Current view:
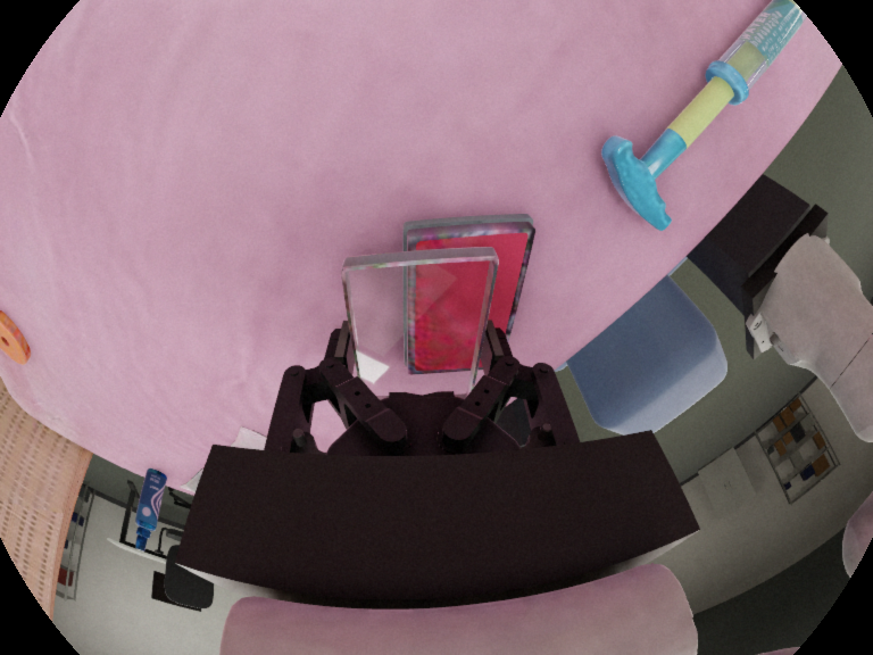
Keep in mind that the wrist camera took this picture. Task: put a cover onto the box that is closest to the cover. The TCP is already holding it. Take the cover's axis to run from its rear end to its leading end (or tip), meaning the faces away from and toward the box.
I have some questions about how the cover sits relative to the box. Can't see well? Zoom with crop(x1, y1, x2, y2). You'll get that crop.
crop(120, 0, 590, 470)
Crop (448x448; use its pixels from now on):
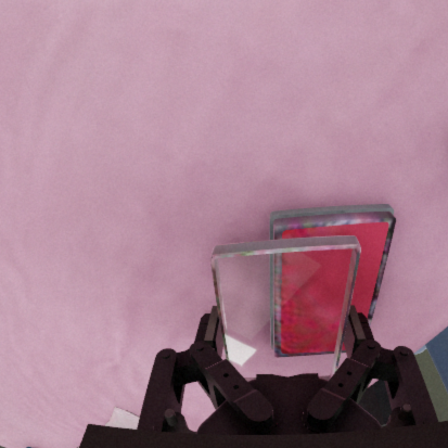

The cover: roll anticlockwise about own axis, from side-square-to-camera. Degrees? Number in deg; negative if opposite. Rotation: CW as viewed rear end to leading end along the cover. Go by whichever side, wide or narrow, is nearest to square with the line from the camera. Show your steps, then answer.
Across its leading end, its midline runs from (221, 322) to (343, 320)
Square to the camera, that would run from (222, 323) to (343, 319)
So it's rolled about 2° clockwise
Answer: -2

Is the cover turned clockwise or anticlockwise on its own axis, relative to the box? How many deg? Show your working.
Across its leading end, its midline runs from (221, 322) to (343, 320)
Matched to the box, that would run from (222, 322) to (343, 320)
So it's rolled about 0°
Answer: 0°

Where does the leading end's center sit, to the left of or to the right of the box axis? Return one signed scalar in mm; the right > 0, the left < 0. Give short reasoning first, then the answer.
Leading end at (282, 321), box at (327, 298)
Gap along the axis ≈ 15.6 mm
Pushed straight on, it lands at (281, 305)
Its miss has a component of 47.2 px to the left
Scale that way ≈ 1.45 px/mm
Offset = 47.2 / 1.45 = 32.6 mm
Answer: -32.6

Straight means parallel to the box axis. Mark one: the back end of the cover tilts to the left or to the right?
left

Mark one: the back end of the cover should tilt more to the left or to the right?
right
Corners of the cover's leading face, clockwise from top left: (209, 236), (358, 236), (332, 377), (232, 379)
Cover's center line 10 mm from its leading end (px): (283, 332)
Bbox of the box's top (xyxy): [271, 219, 397, 358]
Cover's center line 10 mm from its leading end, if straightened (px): (284, 332)
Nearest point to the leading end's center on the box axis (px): (332, 313)
